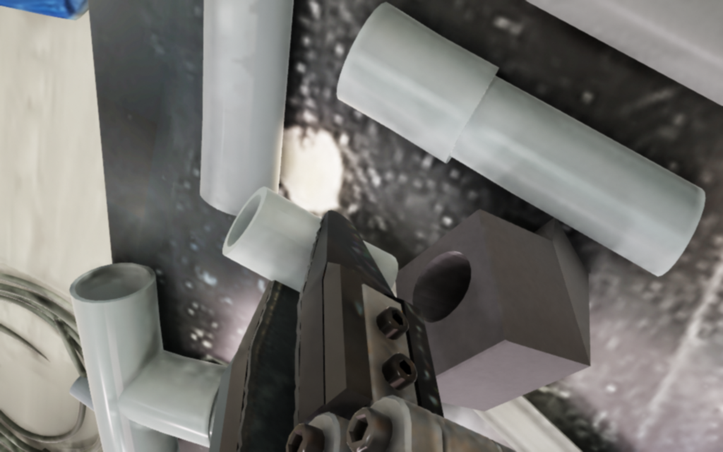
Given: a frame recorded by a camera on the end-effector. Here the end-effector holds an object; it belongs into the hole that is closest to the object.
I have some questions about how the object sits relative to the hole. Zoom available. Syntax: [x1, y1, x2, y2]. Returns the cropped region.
[110, 32, 530, 452]
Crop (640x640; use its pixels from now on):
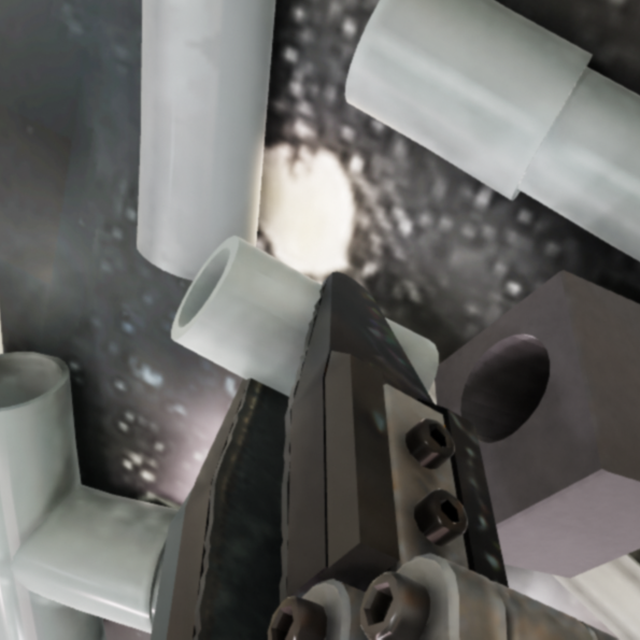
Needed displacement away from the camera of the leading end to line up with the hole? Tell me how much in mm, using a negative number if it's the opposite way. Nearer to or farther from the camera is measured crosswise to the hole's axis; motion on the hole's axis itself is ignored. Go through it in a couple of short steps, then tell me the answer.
Leading end at (396, 386), hole at (502, 387)
Gap along the axis ≈ 19.3 mm
Pushed straight in, it lands at (485, 414)
Its miss has a component of 8.7 px away from the camera
Scale that way ≈ 3.47 px/mm
Offset = 8.7 / 3.47 = 2.5 mm
So: -2.5
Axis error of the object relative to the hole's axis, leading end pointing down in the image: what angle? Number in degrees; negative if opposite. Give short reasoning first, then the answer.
Leading end at (396, 386)
30 mm back along its center line: (243, 306)
If it were straight, that would be at (232, 334)
The difference has a component of 30.2 px up in the image
At about 6.65 px/mm, that's 30.2 / 6.65 = 4.5 mm
Its tail end leans asin(4.5 / 30) = 9° that way, so its leading end points down in the image
So: 9
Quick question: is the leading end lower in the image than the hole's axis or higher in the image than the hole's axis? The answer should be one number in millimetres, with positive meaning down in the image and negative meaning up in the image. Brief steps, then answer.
Leading end at (396, 386), hole at (502, 387)
Gap along the axis ≈ 19.3 mm
Pushed straight in, it lands at (485, 414)
Its miss has a component of 31.3 px down in the image
Scale that way ≈ 5.68 px/mm
Offset = 31.3 / 5.68 = 5.5 mm
So: 5.5
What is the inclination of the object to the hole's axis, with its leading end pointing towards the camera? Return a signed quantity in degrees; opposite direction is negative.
1
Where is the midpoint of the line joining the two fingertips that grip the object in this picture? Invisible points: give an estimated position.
(314, 310)
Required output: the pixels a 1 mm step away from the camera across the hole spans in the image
3.5
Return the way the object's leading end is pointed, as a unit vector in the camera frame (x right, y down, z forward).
[0.78, 0.45, 0.44]
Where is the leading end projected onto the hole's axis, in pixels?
(413, 357)
